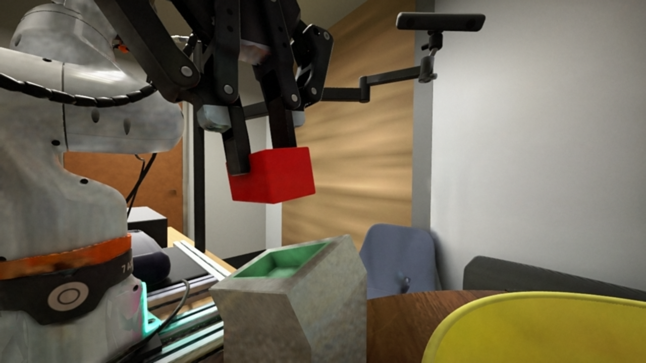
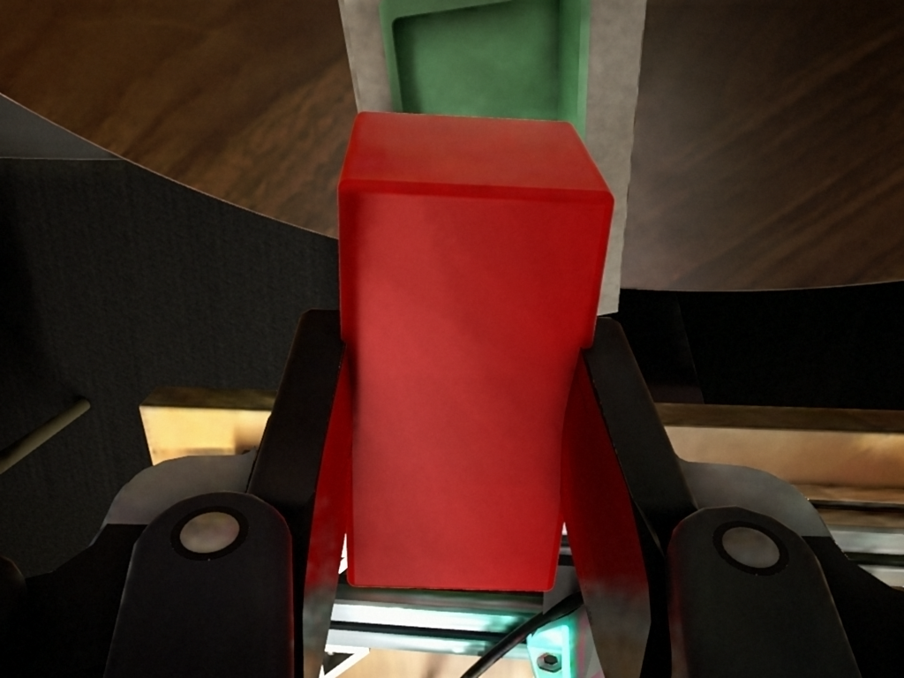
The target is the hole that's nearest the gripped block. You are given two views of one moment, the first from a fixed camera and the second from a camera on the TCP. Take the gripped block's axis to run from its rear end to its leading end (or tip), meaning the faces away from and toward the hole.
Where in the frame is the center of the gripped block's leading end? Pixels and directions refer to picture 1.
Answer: x=270, y=197
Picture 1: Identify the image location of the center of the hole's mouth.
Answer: x=276, y=261
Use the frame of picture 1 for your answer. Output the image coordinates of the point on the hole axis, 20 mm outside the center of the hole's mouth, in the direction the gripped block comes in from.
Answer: x=263, y=231
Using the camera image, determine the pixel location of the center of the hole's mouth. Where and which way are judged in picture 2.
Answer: x=494, y=168
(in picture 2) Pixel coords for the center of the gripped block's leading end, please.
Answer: x=454, y=310
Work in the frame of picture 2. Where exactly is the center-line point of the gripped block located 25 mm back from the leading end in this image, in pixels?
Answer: x=459, y=405
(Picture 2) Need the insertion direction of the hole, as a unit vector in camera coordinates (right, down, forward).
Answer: [-0.19, -0.69, 0.70]
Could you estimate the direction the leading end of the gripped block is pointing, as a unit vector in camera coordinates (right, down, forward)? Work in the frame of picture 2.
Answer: [-0.02, -0.51, 0.86]
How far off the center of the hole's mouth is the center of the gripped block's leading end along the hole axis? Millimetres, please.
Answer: 37 mm
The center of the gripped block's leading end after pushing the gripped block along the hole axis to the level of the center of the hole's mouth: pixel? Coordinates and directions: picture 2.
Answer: x=417, y=178
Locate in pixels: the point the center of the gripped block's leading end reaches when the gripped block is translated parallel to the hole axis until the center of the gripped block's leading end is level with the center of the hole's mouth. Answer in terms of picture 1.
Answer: x=294, y=248
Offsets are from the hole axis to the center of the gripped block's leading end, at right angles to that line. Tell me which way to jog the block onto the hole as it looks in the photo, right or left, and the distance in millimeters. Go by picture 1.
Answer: Left, 13 millimeters
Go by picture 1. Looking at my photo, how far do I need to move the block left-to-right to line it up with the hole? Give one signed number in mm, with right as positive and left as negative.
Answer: -13 mm
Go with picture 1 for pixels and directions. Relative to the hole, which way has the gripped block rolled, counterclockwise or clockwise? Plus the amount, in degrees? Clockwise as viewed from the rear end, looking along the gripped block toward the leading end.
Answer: Clockwise, 9°
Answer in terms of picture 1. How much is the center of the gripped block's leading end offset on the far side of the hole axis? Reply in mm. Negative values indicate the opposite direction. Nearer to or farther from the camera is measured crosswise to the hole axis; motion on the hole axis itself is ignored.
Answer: 7
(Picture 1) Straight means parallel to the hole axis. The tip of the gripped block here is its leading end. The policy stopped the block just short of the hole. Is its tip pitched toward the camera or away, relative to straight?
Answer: Its tip is pitched away from the camera.
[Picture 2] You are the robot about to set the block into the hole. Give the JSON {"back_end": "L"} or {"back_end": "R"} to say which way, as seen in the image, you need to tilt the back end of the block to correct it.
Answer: {"back_end": "R"}
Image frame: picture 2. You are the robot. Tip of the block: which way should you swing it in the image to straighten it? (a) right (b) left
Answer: b
